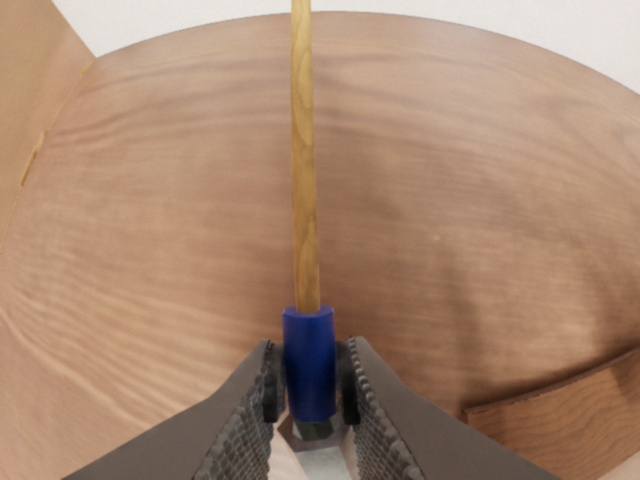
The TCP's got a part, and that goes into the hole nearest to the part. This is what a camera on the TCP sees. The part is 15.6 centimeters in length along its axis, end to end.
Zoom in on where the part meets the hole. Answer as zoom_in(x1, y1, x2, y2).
zoom_in(190, 250, 410, 470)
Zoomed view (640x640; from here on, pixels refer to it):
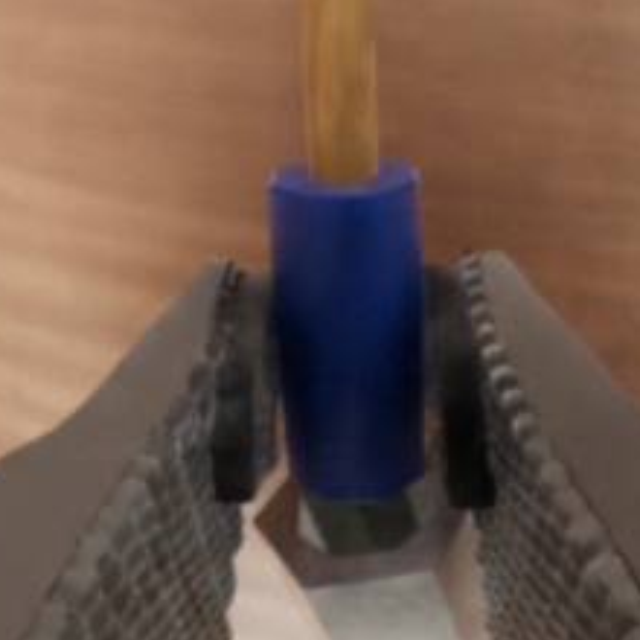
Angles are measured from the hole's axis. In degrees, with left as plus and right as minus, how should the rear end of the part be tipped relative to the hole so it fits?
+14°
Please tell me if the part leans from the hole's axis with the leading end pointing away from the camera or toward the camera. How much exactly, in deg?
Toward, 6°
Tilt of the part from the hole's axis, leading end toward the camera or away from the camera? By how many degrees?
Toward, 6°
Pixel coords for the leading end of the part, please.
(357, 467)
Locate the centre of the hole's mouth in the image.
(366, 503)
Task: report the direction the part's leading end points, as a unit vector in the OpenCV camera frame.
[0.03, 1.00, 0.03]
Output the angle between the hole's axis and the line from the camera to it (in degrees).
45°
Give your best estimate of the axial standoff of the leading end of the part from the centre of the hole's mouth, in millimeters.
6 mm
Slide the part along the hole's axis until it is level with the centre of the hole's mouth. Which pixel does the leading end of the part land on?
(370, 501)
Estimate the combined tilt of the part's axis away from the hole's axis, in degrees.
15°
